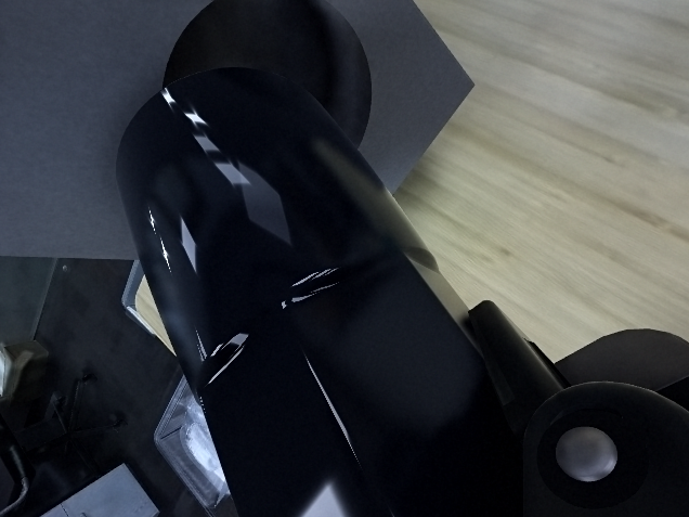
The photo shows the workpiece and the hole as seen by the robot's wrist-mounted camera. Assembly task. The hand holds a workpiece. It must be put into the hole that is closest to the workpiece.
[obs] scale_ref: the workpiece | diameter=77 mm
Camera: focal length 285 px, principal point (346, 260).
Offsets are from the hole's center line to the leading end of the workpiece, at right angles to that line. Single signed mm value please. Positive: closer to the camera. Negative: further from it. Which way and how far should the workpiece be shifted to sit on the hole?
4.2

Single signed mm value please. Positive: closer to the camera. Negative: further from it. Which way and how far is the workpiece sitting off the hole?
-4.2

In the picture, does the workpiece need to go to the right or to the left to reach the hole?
It needs to go to the right.

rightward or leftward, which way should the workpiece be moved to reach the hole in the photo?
rightward
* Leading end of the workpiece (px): (248, 185)
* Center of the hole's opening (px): (284, 126)
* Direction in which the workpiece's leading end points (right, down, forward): [-0.49, -0.70, 0.51]
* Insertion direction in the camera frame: [-0.50, -0.71, 0.50]
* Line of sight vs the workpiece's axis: 38 degrees
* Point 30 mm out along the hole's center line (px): (319, 169)
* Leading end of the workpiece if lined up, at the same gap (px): (296, 141)
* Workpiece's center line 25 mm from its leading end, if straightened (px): (273, 229)
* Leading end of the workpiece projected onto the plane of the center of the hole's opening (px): (238, 168)
